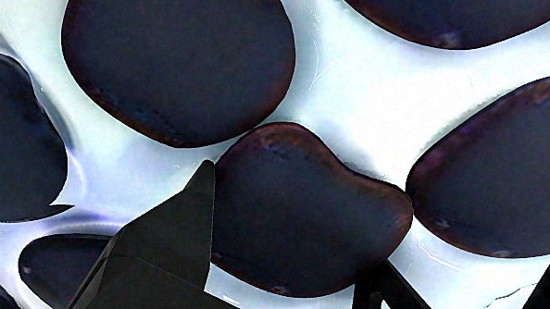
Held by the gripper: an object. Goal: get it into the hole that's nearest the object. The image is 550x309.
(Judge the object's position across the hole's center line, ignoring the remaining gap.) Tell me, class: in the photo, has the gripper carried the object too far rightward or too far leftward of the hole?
It has carried it too far leftward.
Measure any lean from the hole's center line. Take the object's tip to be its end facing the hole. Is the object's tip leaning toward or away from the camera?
It's leaning away from the camera.
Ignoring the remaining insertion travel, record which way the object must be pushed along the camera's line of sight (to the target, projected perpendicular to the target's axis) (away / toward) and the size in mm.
Away, 26 mm
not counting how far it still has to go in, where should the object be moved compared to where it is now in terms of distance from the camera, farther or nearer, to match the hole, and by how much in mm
farther, 26 mm
